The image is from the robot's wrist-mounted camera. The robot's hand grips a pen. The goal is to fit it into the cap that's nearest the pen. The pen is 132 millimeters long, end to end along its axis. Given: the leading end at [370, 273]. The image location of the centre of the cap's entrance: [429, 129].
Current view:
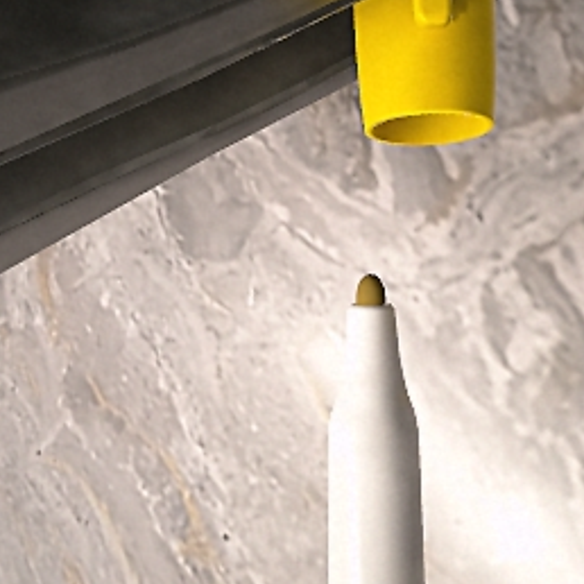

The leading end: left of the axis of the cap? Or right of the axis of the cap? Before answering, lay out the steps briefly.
Leading end at [370, 273], cap at [429, 129]
Gap along the axis ≈ 11.6 mm
Pushed straight in, it lands at [365, 141]
Its miss has a component of 64.5 px left
Scale that way ≈ 11.75 px/mm
Offset = 64.5 / 11.75 = 5.5 mm
Answer: left
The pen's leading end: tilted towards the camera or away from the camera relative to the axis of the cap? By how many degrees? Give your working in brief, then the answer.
If it were straight, the pen would be seen about 83° from end-on
It's seen about 94° from end-on
Its tail end leans 94 - 83 = 11° away from the camera, so its leading end points towards the camera
Answer: towards, 11°
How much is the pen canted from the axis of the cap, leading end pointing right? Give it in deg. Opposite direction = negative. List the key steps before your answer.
Leading end at [370, 273]
20 mm back along its center line: [374, 501]
If it were straight, that would be at [379, 511]
The difference has a component of 5.7 px left
At about 11.7 px/mm, that's 5.7 / 11.7 = 0.5 mm
Its tail end leans asin(0.5 / 20) = 1° that way, so its leading end points right
Answer: 1
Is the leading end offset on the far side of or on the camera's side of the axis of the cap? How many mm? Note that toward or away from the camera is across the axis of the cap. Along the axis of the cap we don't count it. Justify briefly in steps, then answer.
Leading end at [370, 273], cap at [429, 129]
Gap along the axis ≈ 11.6 mm
Pushed straight in, it lands at [365, 141]
Its miss has a component of 8.4 px away from the camera
Scale that way ≈ 3.05 px/mm
Offset = 8.4 / 3.05 = 2.8 mm
Answer: far side, 2.8 mm
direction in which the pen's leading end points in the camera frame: [-0.02, -1.00, -0.10]
